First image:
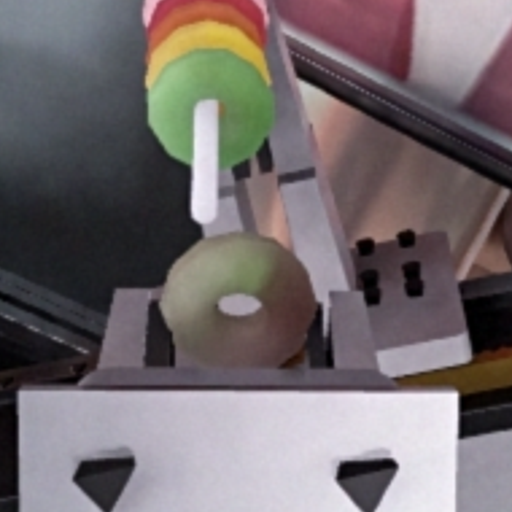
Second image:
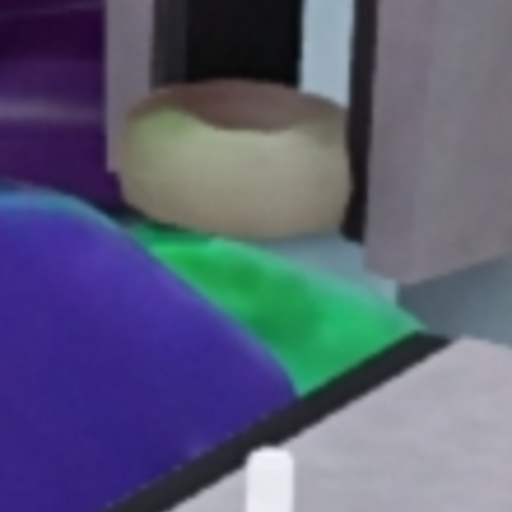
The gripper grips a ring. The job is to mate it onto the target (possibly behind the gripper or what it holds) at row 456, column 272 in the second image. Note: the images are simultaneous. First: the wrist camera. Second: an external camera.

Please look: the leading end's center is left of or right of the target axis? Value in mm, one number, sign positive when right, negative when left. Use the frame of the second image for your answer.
-3.1
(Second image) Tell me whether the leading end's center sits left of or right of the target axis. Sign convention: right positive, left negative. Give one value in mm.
-3.1
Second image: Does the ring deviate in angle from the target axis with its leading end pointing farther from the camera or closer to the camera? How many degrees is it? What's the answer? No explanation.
0 degrees
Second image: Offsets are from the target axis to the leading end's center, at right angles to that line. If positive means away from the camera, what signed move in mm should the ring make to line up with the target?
-3.5 mm
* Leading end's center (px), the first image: (239, 287)
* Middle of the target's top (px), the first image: (203, 213)
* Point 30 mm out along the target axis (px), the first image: (197, 342)
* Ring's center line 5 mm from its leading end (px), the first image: (238, 310)
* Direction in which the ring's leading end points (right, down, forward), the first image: [0.00, -0.56, 0.83]
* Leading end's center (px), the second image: (241, 210)
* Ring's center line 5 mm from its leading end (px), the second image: (245, 143)
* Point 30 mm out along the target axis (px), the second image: (294, 57)
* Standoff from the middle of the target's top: 17.3 mm
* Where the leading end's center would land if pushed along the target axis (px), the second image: (230, 435)
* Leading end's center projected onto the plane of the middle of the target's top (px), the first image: (240, 216)
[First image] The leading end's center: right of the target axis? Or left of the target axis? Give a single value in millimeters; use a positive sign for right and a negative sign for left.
4.6
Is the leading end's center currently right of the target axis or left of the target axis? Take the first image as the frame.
Right
